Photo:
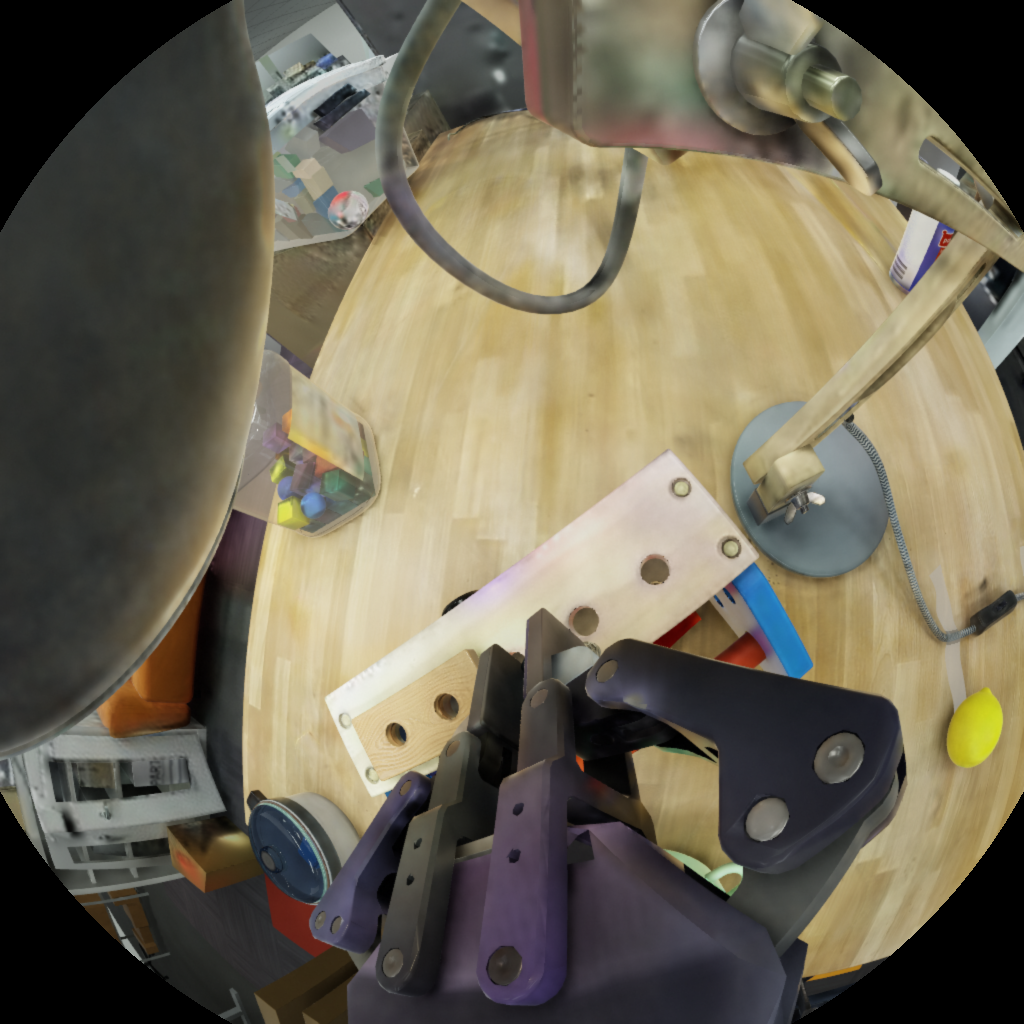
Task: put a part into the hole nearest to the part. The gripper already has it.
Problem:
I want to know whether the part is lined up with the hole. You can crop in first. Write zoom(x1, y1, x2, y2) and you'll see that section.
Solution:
zoom(540, 560, 680, 700)
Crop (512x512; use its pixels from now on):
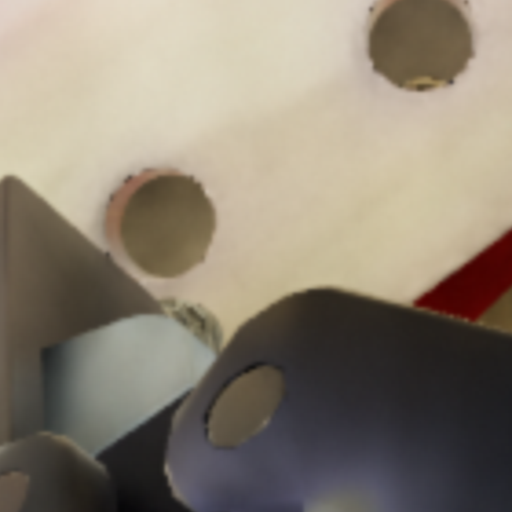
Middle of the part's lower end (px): (191, 336)
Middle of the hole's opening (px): (159, 224)
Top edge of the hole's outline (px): (157, 168)
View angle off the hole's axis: 9.7°
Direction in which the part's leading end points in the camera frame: [0.48, 0.19, 0.86]
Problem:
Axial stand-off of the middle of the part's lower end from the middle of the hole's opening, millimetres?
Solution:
Hard to tell when looking along the axis: probably 0 to 14 mm. A side view would settle it.
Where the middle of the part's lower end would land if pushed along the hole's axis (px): (199, 334)
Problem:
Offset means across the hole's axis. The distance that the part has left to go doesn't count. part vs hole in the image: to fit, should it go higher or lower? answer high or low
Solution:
high
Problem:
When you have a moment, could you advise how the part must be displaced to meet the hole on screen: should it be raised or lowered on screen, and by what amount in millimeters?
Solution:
Raised, 14.2 mm
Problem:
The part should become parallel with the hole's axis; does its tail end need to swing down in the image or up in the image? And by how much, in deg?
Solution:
Hard to tell from this view: probably between 19.0° up and 40.0° down. A closer look or another angle would help.
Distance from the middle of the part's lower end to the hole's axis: 15.0 mm
